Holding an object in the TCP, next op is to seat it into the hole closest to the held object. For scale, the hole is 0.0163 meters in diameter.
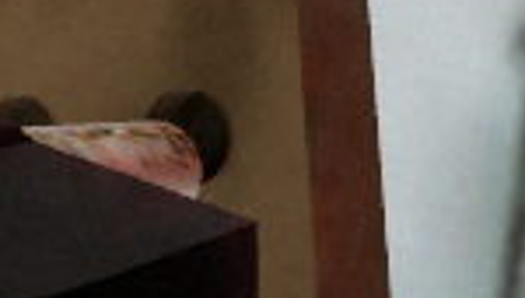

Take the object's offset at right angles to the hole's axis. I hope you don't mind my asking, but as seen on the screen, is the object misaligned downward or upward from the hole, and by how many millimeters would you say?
Downward, 5 mm
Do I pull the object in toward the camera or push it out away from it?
Push it out away from the camera, 2 mm.
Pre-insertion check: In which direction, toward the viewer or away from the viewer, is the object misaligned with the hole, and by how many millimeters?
Toward the viewer, 2 mm
